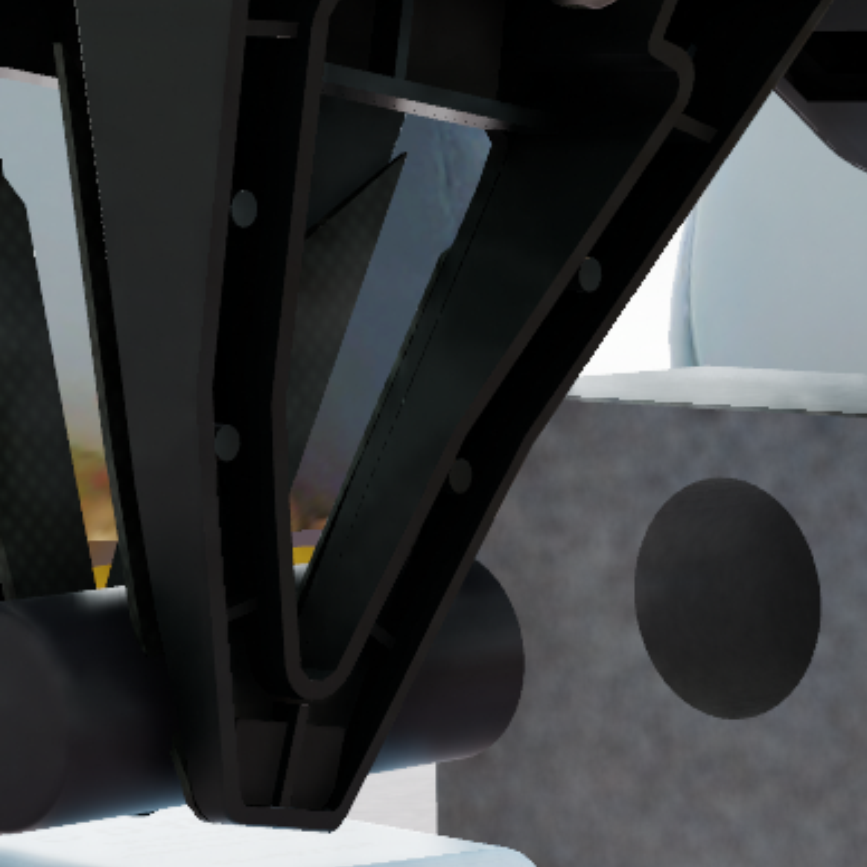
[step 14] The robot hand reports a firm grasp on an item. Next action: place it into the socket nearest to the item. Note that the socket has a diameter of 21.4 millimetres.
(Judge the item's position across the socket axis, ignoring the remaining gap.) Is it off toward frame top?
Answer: No
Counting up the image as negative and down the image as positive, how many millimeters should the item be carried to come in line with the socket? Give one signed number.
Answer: -1 mm
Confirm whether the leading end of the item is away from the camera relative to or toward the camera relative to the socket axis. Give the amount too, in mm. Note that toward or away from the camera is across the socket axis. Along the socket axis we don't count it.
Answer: 1 mm away
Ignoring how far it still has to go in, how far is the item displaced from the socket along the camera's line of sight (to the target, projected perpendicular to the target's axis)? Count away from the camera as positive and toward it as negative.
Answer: +1 mm
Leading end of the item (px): x=451, y=652
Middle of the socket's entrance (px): x=726, y=598
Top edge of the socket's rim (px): x=709, y=478
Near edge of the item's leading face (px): x=528, y=642
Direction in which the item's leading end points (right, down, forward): [0.63, -0.11, 0.77]
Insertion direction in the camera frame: [0.62, -0.10, 0.78]
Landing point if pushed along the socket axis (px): x=719, y=615
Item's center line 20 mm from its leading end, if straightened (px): x=281, y=676
